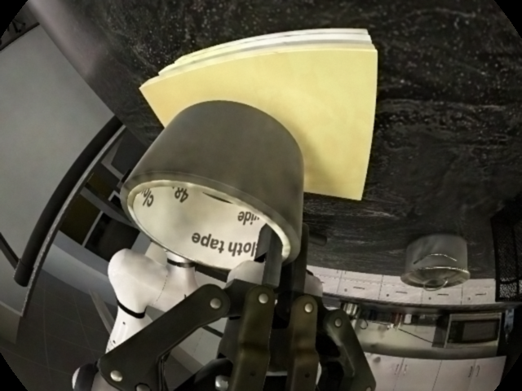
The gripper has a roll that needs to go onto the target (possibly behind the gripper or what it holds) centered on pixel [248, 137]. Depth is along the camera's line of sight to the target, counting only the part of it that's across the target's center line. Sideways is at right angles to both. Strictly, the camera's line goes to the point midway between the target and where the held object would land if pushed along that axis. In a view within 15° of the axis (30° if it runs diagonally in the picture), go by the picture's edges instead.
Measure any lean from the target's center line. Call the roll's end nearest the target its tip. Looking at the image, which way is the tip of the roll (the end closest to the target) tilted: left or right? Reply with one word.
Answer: left
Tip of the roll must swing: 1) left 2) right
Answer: 2
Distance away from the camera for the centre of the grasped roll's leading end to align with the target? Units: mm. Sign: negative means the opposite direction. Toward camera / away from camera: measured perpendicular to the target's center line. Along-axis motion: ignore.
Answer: -0.5
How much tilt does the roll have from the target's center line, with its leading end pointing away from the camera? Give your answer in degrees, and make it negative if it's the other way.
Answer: +12.5
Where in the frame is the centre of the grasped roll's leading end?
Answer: (229, 167)
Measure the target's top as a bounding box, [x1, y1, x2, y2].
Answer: [137, 50, 378, 200]
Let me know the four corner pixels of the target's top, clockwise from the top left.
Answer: (137, 88), (378, 50), (361, 200), (199, 177)
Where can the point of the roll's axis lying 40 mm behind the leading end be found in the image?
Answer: (209, 223)
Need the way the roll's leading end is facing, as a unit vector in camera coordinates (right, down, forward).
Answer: [0.16, -0.77, 0.62]
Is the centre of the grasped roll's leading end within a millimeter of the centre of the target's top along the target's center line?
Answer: No
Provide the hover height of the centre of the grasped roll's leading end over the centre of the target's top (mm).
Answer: 26.8 mm
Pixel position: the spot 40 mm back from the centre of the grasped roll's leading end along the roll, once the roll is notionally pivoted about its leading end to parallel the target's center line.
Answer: (198, 225)
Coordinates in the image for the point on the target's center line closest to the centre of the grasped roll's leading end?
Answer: (231, 167)
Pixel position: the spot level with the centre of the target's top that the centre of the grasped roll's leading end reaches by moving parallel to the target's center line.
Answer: (246, 137)
